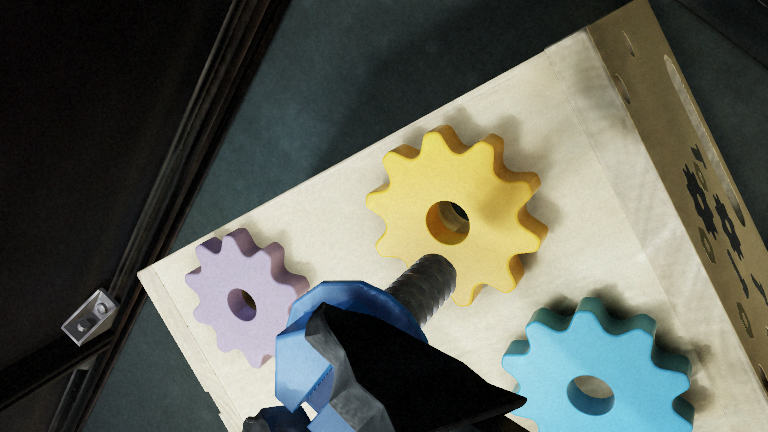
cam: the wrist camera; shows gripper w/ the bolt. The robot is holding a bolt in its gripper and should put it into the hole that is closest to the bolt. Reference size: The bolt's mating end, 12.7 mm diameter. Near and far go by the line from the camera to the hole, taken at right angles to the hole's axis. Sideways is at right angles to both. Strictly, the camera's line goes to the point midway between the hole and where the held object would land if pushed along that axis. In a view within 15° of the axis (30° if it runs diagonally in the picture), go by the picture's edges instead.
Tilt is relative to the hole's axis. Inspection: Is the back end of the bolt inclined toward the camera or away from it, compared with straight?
The back end is inclined 3° toward the camera.
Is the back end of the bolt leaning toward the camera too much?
Yes
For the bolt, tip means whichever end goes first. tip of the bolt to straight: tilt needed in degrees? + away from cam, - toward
-3°
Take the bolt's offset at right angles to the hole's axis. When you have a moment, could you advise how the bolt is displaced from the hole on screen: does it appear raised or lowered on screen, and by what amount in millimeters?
Lowered, 7.5 mm
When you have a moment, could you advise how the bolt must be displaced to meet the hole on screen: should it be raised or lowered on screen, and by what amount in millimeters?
Raised, 7.5 mm
